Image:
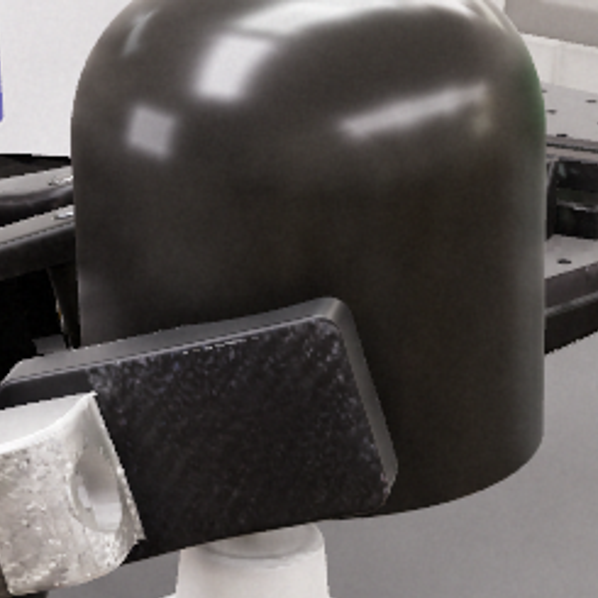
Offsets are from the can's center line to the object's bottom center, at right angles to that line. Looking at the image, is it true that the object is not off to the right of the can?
No
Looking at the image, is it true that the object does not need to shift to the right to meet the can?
Yes
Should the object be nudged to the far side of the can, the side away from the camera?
No
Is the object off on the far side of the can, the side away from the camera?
Yes
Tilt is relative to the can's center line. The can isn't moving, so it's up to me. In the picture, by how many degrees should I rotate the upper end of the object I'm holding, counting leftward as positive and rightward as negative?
-3°
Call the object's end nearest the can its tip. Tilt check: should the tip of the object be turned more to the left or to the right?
left
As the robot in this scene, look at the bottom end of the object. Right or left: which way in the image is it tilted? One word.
right
